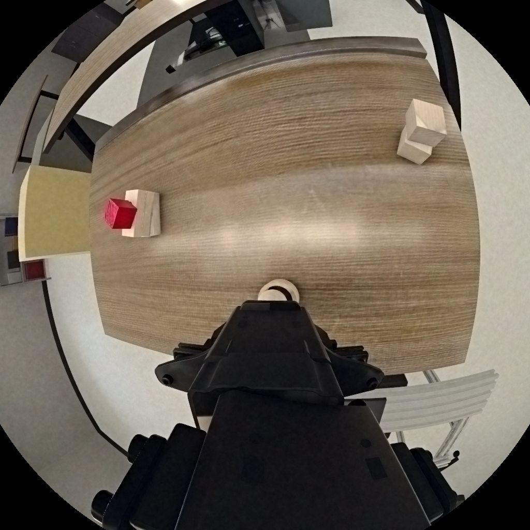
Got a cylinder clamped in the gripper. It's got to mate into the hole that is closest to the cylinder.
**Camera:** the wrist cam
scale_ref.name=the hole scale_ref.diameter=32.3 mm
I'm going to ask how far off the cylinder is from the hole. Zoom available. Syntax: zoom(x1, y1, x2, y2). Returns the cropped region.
zoom(240, 270, 340, 370)
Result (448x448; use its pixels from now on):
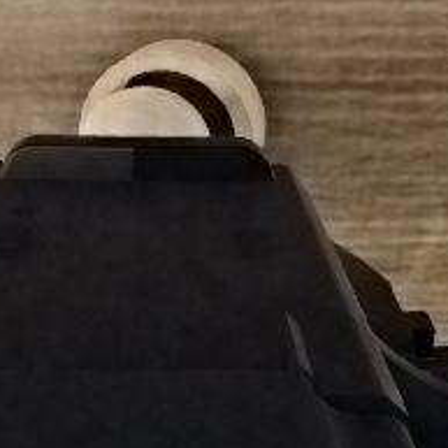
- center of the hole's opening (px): x=164, y=140
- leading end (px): x=144, y=151
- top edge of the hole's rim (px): x=165, y=70
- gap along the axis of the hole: 7 mm
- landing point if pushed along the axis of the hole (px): x=153, y=142
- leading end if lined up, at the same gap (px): x=156, y=149

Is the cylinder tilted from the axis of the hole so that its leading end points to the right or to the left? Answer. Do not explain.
left

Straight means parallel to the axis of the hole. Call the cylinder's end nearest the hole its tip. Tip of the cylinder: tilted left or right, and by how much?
Left by 16°
